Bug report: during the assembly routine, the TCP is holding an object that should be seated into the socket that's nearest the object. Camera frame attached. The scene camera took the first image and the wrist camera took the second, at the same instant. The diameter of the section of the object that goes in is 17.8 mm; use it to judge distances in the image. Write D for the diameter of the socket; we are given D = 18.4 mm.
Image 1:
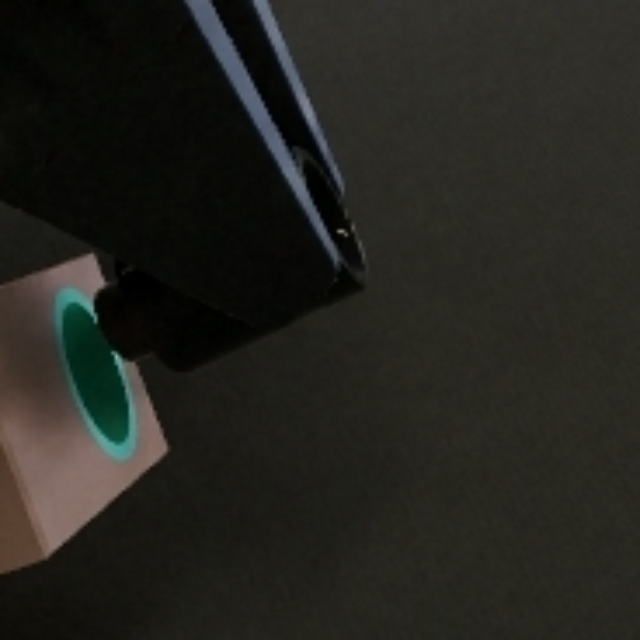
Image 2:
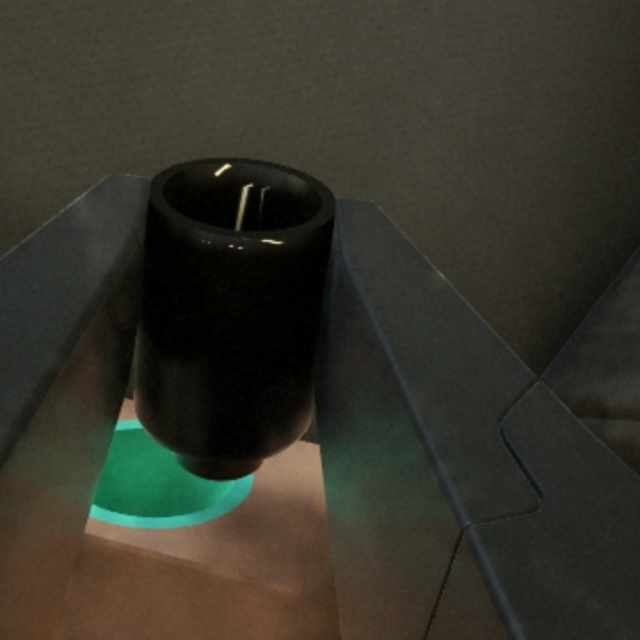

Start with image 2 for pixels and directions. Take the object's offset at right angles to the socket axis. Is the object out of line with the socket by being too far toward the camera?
Yes
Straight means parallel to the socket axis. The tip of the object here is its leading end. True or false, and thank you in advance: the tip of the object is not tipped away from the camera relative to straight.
False
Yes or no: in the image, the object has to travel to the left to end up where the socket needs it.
Yes
